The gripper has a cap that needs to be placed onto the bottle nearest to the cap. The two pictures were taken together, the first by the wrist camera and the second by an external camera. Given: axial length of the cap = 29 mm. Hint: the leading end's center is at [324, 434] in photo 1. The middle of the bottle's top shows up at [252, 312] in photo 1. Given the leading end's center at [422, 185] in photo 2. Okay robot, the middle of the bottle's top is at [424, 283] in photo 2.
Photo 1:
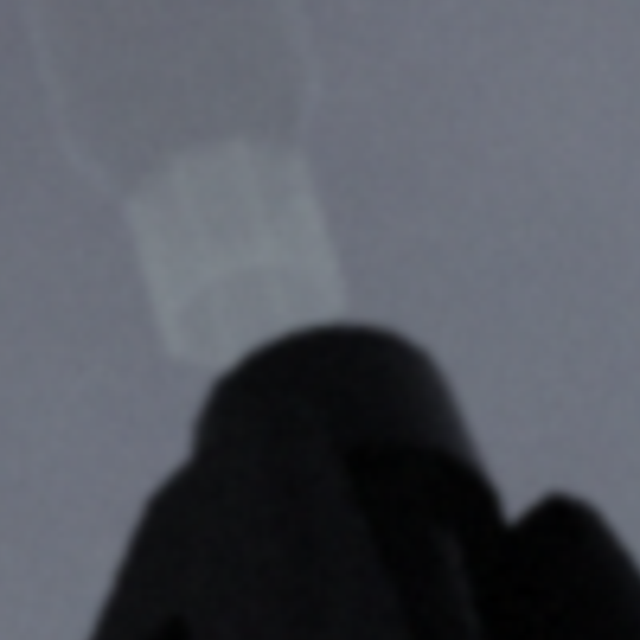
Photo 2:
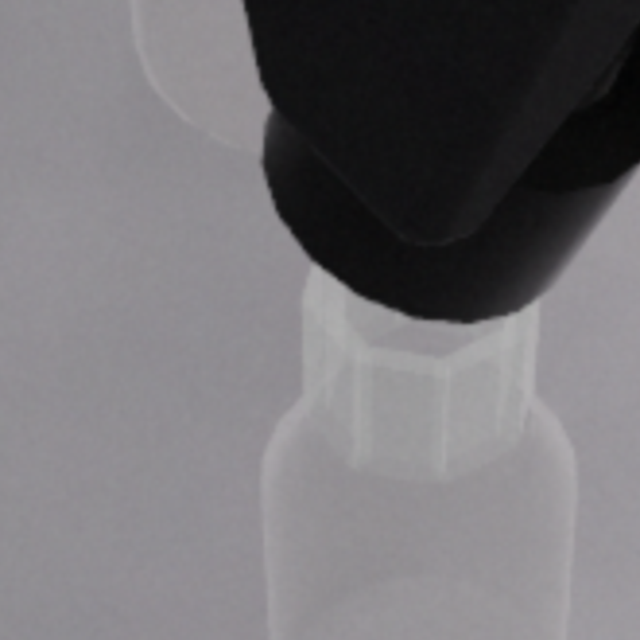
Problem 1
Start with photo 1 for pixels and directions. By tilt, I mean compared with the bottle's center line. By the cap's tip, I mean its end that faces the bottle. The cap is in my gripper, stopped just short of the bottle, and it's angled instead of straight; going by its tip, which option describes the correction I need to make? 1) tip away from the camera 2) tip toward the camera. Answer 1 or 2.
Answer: 2
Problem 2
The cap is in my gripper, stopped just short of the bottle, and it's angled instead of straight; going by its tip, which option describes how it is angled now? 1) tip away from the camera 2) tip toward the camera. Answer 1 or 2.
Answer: 1
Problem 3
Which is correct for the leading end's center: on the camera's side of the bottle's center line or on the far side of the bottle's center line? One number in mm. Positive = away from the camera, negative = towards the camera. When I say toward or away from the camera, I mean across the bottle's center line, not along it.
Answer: -0.2
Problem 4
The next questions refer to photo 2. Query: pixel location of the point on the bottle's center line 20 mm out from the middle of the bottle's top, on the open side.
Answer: [426, 49]
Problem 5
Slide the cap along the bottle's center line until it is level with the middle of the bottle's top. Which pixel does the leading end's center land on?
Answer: [421, 313]
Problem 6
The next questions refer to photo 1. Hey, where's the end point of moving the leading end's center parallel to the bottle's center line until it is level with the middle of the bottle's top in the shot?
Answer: [282, 301]
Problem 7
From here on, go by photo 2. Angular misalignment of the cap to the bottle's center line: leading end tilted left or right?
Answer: Left
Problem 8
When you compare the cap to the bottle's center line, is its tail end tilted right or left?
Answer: Right
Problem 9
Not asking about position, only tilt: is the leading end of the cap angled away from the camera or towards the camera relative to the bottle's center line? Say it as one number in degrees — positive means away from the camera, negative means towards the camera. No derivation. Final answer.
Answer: 4.5
